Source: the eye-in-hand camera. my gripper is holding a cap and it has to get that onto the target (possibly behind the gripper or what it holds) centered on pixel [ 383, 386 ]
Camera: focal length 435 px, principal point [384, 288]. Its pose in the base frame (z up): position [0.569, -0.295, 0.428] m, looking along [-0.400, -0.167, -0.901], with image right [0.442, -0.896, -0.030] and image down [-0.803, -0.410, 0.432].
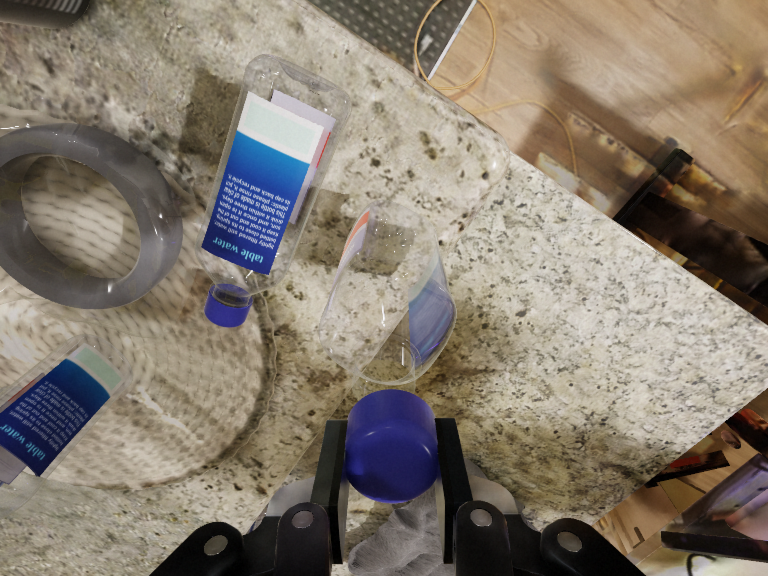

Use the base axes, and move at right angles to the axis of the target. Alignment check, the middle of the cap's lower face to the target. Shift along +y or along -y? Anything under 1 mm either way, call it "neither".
+y
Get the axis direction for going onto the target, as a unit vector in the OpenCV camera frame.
[0.03, -0.43, 0.90]
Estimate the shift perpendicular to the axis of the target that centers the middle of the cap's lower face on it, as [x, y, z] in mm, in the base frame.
[-3.3, 2.4, 0.0]
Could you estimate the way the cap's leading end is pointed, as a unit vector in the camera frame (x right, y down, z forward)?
[0.02, -0.31, 0.95]
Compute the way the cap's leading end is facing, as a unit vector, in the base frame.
[-0.12, -0.05, -0.99]
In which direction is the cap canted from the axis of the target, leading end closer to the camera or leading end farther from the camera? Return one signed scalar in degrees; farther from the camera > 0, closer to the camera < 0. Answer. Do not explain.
+7.6
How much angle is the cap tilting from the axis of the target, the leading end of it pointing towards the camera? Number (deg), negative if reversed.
-7.6
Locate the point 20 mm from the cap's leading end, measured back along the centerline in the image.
[391, 469]
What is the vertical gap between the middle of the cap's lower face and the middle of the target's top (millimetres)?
25 mm
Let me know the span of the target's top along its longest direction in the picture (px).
64 px
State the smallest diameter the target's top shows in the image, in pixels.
51 px
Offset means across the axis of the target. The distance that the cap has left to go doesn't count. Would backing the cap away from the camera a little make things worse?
No
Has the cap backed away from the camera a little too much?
No
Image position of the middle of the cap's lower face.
[391, 428]
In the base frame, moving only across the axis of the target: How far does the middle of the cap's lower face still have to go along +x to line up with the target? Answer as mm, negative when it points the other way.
-3
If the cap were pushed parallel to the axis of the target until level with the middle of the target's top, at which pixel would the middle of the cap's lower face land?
[392, 382]
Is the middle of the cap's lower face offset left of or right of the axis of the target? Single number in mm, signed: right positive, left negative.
+4
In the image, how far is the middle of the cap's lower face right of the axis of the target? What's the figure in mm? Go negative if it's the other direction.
+4
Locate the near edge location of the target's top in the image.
[384, 359]
